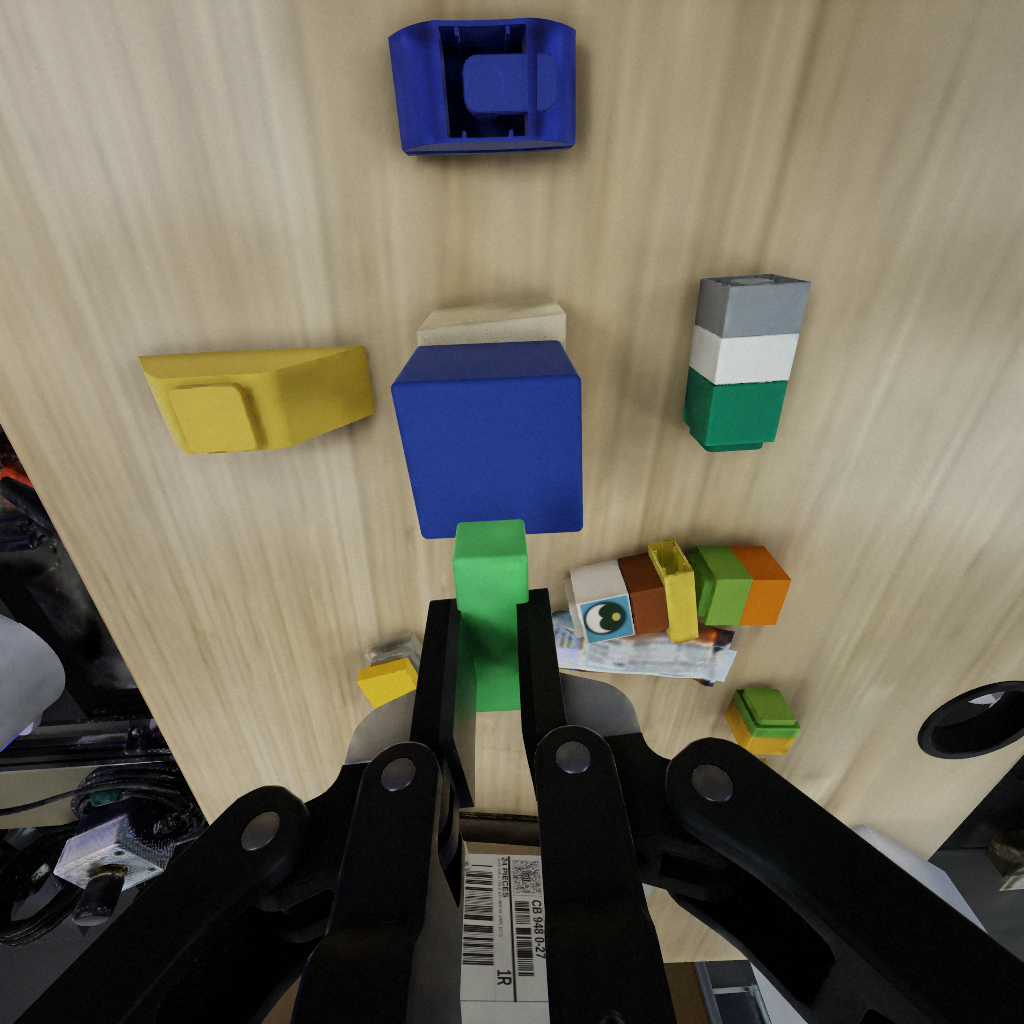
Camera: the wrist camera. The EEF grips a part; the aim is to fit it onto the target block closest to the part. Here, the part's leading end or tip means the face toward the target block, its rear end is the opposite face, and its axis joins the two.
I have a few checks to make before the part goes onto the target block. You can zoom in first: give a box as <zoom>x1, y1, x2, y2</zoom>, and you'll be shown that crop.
<zoom>200, 280, 680, 760</zoom>
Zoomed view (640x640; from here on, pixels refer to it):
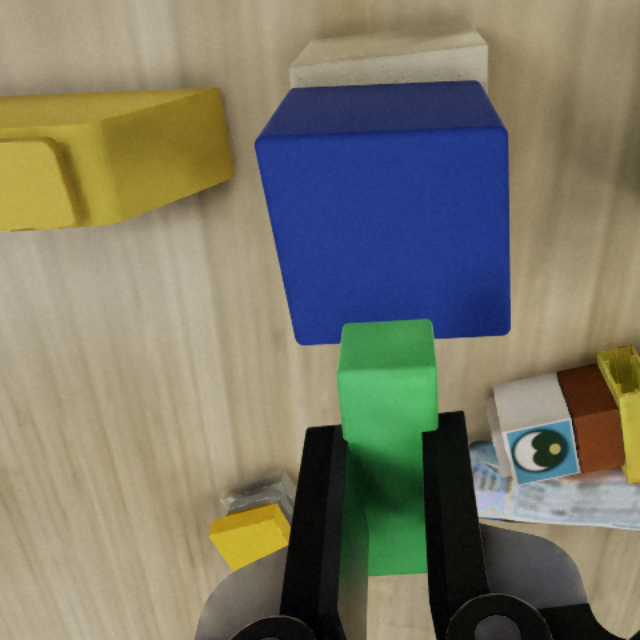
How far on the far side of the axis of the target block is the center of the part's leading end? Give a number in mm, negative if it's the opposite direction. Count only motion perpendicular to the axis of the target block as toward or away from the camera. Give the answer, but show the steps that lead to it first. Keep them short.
Leading end at [393, 427], target block at [393, 248]
Gap along the axis ≈ 34.4 mm
Pushed straight on, it lands at [392, 331]
Its miss has a component of 82.7 px further from the camera
Scale that way ≈ 3.82 px/mm
Offset = 82.7 / 3.82 = 21.6 mm
=> 21.6
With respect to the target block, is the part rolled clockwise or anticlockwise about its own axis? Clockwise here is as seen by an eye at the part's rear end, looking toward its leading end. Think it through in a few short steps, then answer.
Across its leading end, its midline runs from [352, 429] to [434, 425]
Matched to the target block, that would run from [352, 431] to [434, 423]
So it's rolled about 3° clockwise
=> clockwise
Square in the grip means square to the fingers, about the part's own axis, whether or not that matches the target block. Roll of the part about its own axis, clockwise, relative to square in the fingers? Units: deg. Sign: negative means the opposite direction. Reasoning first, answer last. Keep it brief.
Across its leading end, its midline runs from [352, 429] to [434, 425]
Square in the fingers, that would run from [353, 432] to [434, 422]
So it's rolled about 5° clockwise
=> 5
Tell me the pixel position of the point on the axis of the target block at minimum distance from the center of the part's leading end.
[395, 332]
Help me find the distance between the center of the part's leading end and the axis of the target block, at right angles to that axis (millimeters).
21.6
